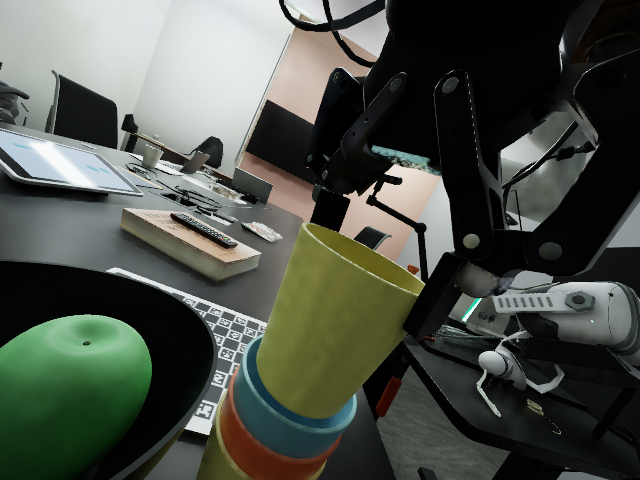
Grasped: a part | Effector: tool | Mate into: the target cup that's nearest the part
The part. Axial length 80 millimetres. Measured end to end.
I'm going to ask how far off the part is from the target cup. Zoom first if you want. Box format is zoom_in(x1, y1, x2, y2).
zoom_in(110, 110, 480, 480)
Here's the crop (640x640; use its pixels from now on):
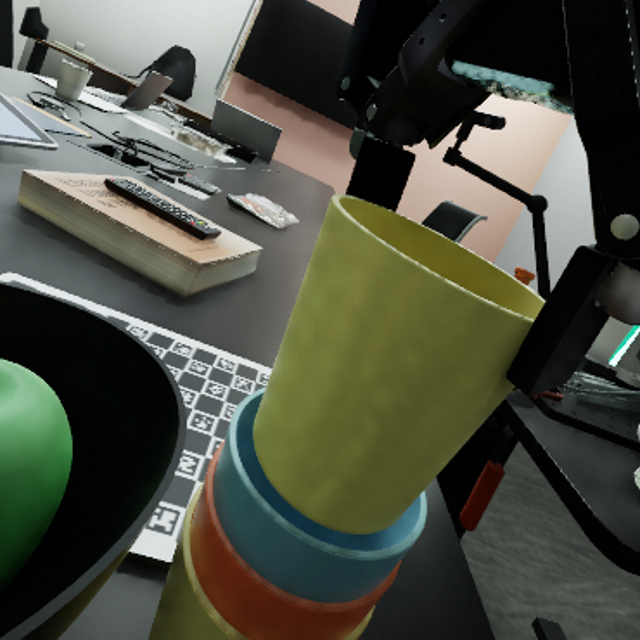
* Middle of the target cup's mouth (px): [331, 453]
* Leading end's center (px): [330, 454]
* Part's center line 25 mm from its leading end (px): [364, 395]
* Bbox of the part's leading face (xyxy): [251, 394, 405, 537]
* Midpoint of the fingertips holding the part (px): [418, 316]
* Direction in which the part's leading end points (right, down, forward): [-0.45, 0.87, 0.17]
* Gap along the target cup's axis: 6.6 mm
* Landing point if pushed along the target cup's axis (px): [322, 470]
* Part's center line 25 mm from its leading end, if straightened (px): [362, 392]
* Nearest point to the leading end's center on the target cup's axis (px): [339, 438]
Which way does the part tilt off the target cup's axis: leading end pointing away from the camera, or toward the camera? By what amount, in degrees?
2° away
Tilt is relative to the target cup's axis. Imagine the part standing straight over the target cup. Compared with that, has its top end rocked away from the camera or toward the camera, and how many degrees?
Toward the camera, 2 degrees.
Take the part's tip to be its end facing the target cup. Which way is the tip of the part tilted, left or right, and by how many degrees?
Left, 2 degrees
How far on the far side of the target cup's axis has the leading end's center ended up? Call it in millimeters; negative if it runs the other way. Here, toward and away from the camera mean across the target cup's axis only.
-10.4
